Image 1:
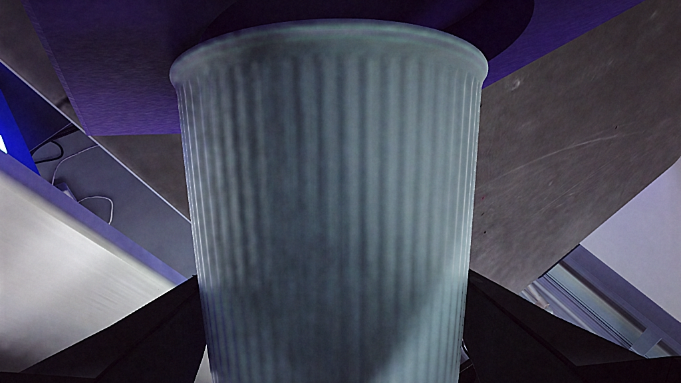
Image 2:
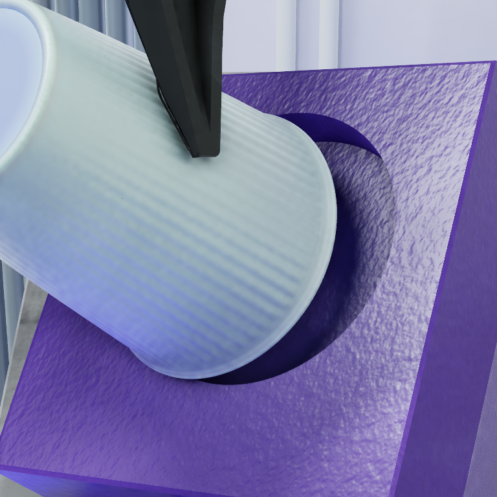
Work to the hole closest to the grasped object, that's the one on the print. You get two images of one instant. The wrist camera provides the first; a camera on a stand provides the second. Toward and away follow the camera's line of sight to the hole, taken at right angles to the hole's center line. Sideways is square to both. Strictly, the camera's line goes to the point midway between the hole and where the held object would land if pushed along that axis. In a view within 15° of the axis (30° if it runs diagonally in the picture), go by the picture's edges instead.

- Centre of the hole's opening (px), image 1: (361, 54)
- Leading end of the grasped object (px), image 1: (328, 80)
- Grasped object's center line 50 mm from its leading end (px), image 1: (332, 263)
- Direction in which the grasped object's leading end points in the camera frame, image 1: [-0.02, -1.00, 0.05]
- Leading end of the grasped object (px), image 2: (220, 244)
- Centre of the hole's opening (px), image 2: (259, 243)
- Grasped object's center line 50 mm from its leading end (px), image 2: (113, 180)
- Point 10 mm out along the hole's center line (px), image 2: (242, 228)
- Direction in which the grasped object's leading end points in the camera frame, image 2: [0.57, 0.35, 0.74]
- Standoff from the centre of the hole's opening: 6.1 mm
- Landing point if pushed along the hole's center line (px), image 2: (230, 253)
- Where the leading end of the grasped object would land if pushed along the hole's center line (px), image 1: (325, 58)
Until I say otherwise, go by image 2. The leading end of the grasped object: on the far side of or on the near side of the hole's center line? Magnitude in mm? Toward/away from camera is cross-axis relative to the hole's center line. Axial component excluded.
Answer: Far side, 6.2 mm
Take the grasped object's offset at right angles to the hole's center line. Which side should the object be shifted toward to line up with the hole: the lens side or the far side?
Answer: the lens side
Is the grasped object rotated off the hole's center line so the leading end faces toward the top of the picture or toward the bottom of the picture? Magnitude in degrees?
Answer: Up, 7.0°
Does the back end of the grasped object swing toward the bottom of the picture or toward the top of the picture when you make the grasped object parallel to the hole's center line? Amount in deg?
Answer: Up, 7.0°
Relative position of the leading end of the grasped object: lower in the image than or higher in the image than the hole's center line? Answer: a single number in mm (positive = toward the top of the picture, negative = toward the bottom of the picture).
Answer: -7.9
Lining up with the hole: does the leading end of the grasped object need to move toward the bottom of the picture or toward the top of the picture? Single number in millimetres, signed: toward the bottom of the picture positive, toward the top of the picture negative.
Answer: -7.9
